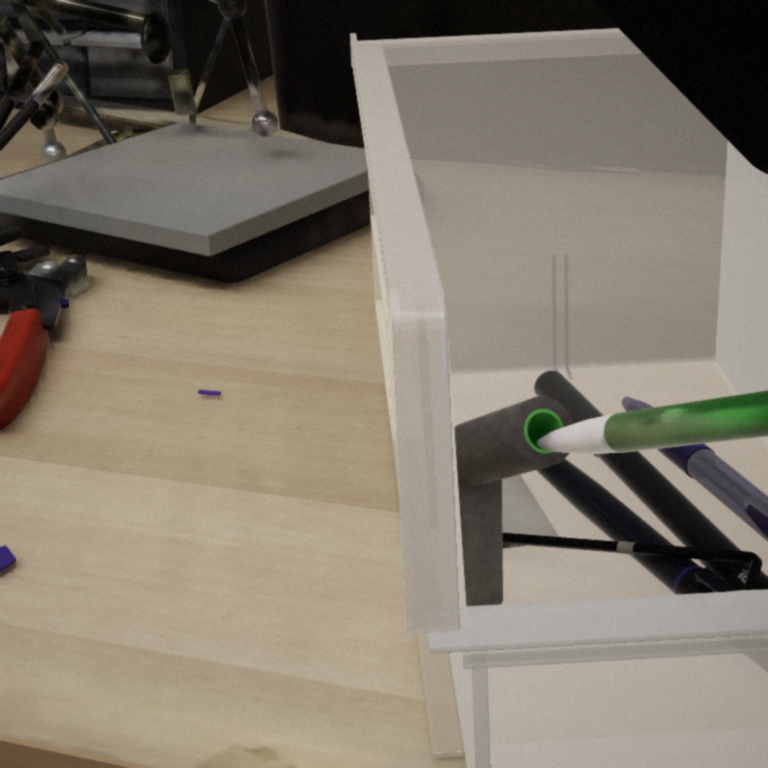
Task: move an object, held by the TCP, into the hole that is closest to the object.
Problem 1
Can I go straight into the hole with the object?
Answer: Not yet. Swing the object's rear end 5.1 degrees toward the top of the picture and 4.5 degrees nearer to the camera, pivoting on its leading end. Move the object 2.4 mm toward the top of the picture and 3.8 mm further from the camera. Then push it straight in.
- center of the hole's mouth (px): [544, 431]
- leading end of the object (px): [538, 443]
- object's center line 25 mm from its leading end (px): [601, 435]
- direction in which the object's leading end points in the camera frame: [-0.47, 0.11, 0.88]
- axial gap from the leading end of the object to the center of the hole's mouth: 2.3 mm
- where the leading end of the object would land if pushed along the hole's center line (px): [533, 444]
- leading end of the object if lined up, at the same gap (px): [548, 429]
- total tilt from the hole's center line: 6.8 degrees
